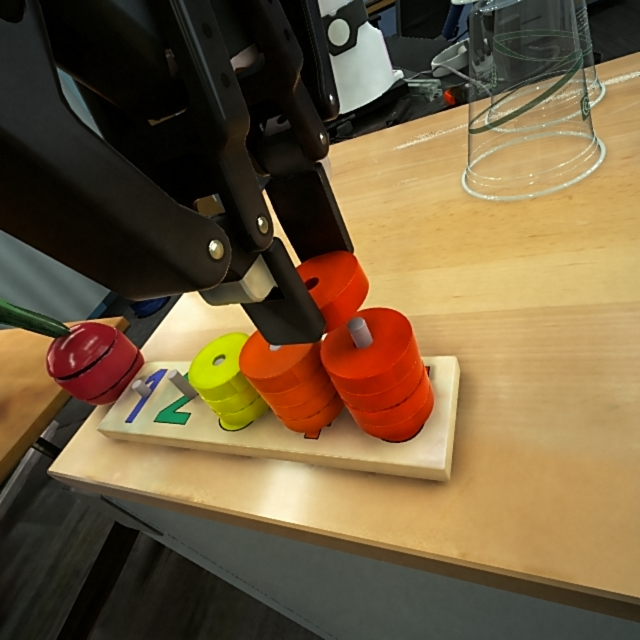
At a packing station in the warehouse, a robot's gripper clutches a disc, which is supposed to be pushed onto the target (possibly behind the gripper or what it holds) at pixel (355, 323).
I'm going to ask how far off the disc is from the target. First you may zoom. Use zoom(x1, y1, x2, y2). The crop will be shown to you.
zoom(260, 230, 400, 370)
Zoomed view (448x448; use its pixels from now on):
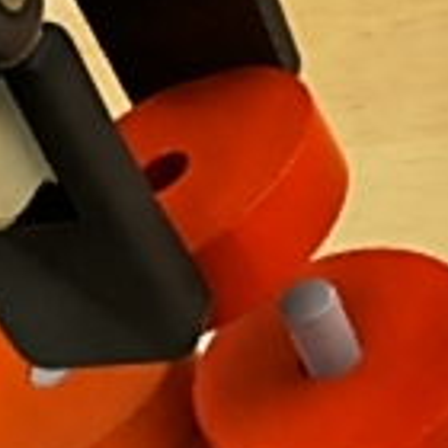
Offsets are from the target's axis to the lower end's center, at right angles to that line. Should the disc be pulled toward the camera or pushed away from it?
pulled
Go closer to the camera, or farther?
Closer.
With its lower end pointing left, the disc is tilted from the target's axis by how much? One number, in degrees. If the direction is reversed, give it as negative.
-6
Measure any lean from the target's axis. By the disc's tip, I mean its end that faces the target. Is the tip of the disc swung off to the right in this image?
Yes.
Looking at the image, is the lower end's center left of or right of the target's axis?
left
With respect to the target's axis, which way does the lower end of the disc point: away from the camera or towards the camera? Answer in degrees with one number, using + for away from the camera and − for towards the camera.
-5
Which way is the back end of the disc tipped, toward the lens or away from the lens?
Away from the lens
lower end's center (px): (203, 235)
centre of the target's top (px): (304, 297)
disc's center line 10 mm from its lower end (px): (161, 170)
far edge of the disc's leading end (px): (175, 167)
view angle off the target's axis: 50 degrees
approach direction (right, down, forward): [0.38, 0.70, 0.60]
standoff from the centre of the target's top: 9 mm
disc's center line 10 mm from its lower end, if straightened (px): (170, 170)
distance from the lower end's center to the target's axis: 10 mm
